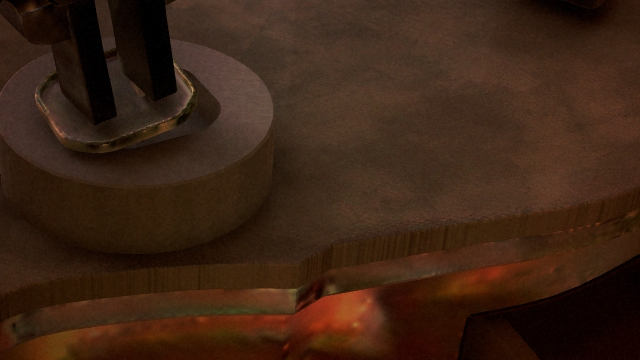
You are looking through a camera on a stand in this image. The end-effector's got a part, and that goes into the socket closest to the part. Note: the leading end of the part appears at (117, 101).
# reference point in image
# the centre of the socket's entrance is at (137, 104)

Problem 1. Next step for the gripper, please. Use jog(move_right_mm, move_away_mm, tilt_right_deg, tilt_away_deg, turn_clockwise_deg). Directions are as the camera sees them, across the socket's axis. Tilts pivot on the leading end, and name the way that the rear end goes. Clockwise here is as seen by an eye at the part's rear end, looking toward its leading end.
jog(5.5, 6.4, 5, 8, 0)
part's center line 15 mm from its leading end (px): (111, 58)
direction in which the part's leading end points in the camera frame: [-0.02, 0.71, 0.70]
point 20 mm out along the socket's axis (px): (137, 42)
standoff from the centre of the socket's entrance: 0.50 cm
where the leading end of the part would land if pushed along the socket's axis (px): (117, 117)
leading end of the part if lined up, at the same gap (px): (137, 89)
